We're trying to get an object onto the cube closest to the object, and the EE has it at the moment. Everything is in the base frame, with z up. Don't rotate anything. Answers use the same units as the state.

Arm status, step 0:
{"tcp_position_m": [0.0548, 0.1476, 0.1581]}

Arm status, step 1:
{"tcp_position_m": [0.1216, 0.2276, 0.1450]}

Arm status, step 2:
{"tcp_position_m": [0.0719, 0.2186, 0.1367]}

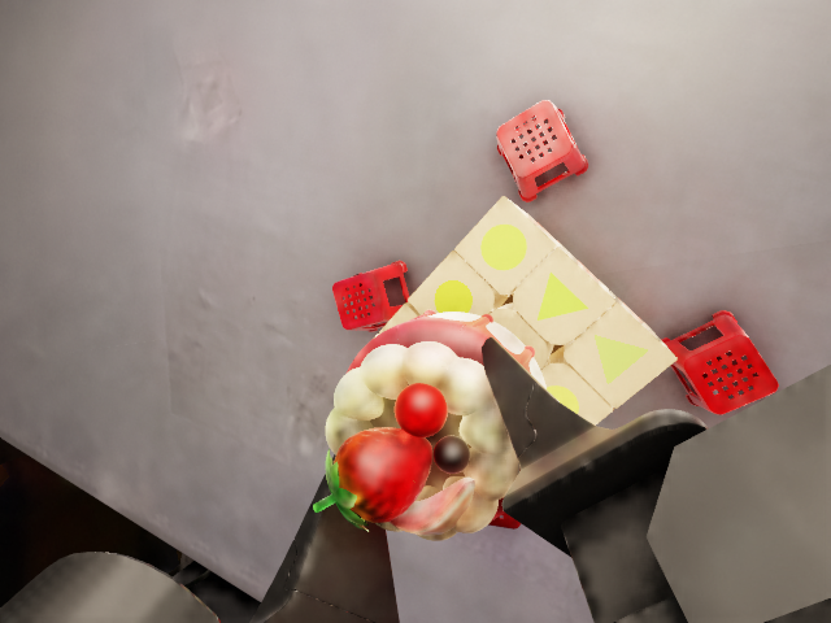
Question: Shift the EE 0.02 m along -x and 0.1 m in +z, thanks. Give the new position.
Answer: [0.0519, 0.2186, 0.2367]
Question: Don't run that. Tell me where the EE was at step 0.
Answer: [0.0548, 0.1476, 0.1581]
